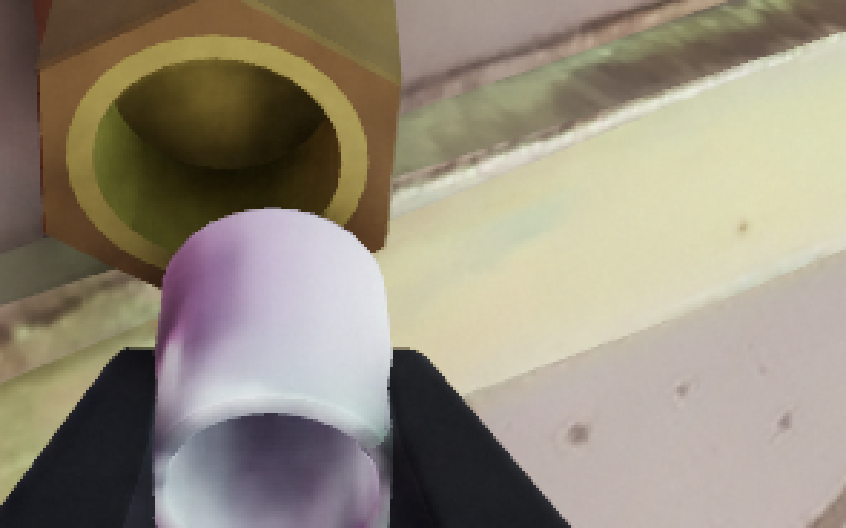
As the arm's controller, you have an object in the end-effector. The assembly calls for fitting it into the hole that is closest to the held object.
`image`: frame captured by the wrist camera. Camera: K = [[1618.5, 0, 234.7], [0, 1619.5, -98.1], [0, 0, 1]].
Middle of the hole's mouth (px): [216, 162]
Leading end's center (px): [273, 292]
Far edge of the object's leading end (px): [269, 374]
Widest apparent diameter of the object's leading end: 222 px
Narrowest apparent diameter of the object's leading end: 167 px
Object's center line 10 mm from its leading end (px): [272, 399]
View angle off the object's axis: 43°
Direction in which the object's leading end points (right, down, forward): [0.03, -0.49, 0.87]
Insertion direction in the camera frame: [0.03, -0.48, 0.88]
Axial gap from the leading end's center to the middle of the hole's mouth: 3.3 mm
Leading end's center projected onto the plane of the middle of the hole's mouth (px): [273, 261]
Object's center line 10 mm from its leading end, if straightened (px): [271, 397]
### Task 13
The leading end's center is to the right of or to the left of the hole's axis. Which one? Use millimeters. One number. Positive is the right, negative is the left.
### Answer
4.4
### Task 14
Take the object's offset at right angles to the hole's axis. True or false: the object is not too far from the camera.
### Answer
False
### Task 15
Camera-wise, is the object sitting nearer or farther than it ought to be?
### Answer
farther
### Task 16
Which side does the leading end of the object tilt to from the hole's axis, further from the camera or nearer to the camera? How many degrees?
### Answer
1° nearer
